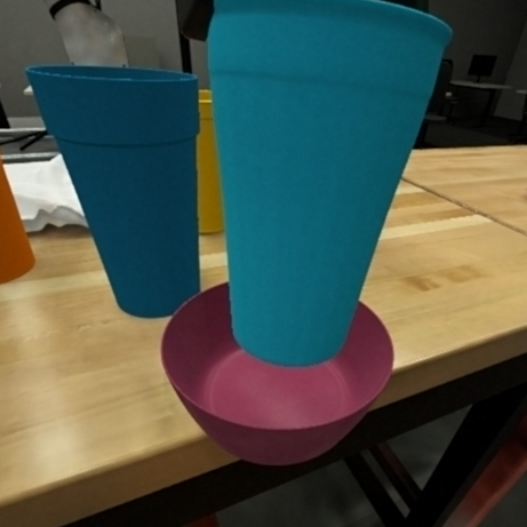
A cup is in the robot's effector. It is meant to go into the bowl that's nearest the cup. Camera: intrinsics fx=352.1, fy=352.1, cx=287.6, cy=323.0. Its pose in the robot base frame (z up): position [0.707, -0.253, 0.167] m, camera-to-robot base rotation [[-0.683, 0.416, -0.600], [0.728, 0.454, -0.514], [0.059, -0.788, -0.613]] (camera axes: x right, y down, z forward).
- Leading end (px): (288, 334)
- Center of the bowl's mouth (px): (279, 333)
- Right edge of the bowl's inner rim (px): (390, 341)
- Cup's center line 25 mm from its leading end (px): (294, 289)
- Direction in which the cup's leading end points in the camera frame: [-0.10, 0.84, 0.53]
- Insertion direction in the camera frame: [-0.06, 0.79, 0.61]
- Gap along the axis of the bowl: 8.1 mm
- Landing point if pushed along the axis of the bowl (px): (287, 347)

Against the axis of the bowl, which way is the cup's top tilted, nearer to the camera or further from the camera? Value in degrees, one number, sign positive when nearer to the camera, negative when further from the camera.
-6

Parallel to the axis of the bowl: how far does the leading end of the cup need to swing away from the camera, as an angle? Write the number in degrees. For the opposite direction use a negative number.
6

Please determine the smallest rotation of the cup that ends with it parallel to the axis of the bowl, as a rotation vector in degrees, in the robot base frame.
[-2, 6, 0]

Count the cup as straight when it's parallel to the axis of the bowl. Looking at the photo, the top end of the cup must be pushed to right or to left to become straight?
left

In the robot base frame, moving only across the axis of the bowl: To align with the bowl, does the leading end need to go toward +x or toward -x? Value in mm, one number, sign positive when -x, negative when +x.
4.7

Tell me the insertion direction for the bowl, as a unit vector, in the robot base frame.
[0.00, 0.00, -1.00]

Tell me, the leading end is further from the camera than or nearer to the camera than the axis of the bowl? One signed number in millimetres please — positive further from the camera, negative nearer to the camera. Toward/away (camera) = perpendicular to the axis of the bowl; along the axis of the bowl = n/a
-10.3

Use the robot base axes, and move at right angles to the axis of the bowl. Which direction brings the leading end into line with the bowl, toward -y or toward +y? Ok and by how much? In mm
10.3 mm -y
